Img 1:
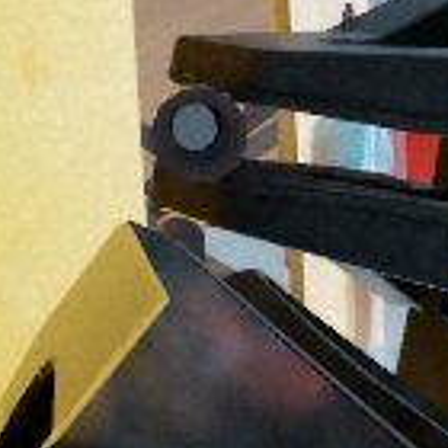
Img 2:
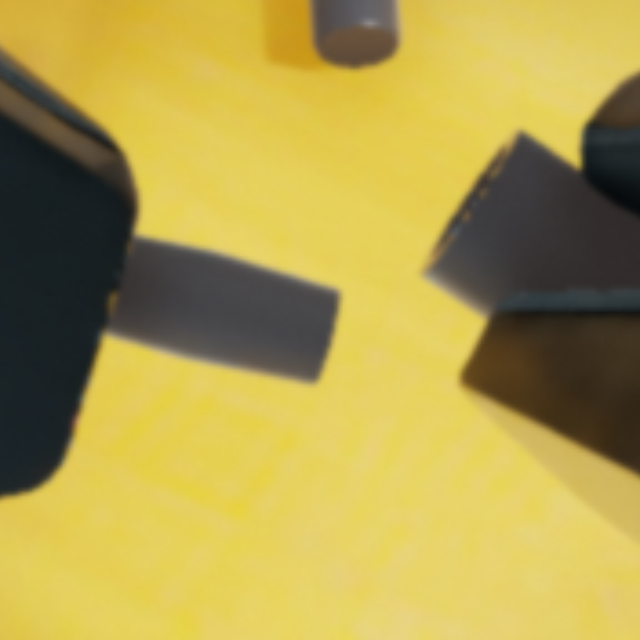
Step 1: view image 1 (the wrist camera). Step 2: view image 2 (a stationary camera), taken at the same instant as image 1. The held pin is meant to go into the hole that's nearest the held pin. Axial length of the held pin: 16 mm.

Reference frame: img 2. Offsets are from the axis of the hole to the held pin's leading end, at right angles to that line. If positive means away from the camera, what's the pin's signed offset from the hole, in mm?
-1.7 mm
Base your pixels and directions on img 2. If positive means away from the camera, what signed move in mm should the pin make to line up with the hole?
+1.7 mm
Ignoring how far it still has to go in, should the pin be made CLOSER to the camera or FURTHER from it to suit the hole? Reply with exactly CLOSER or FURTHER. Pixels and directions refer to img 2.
FURTHER
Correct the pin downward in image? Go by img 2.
No
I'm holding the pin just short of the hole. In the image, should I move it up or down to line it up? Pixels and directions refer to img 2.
up
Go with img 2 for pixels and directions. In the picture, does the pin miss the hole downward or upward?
It misses downward in the picture.
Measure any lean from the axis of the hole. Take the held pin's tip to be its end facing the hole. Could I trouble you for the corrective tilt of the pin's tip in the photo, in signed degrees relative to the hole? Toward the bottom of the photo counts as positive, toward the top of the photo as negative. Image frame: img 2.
+19°
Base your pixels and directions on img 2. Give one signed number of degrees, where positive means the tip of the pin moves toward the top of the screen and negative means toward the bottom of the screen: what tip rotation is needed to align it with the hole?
-19
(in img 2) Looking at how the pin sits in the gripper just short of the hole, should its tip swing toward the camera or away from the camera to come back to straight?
Its tip should swing 5° toward the camera.
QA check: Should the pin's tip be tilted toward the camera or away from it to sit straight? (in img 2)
The tip should be tilted 5° toward the camera.
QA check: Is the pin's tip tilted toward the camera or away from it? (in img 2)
The tip is tilted 5° away from the camera.
